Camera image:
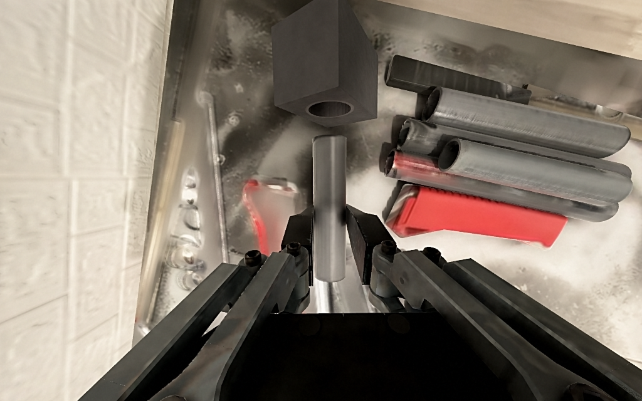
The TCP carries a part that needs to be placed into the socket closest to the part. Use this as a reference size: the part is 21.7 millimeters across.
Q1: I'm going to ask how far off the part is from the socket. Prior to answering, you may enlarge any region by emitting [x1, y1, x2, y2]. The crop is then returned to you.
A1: [230, 80, 410, 260]
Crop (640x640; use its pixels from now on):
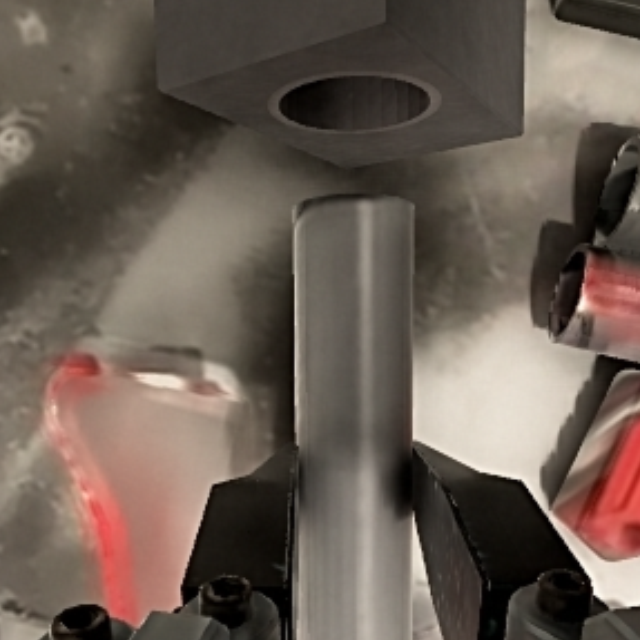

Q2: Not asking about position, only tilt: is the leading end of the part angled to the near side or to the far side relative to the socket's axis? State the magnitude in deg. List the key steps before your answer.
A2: If it were straight, the part would be seen about 79° from end-on
It's seen about 77° from end-on
Its back end leans 79 - 77 = 2° to the near side, so its leading end points to the far side
Answer: Far side, 2°

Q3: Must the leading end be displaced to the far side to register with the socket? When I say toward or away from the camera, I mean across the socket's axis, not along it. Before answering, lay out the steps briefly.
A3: Leading end at (353, 208), socket at (353, 106)
Gap along the axis ≈ 15.7 mm
Pushed straight in, it lands at (352, 118)
Its miss has a component of 12.4 px to the far side
Scale that way ≈ 1.99 px/mm
Offset = 12.4 / 1.99 = 6.2 mm
Answer: No
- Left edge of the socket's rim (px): (278, 108)
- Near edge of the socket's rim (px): (353, 75)
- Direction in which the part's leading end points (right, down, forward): [-0.01, -1.00, -0.09]
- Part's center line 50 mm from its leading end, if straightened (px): (356, 479)
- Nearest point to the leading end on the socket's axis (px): (354, 201)
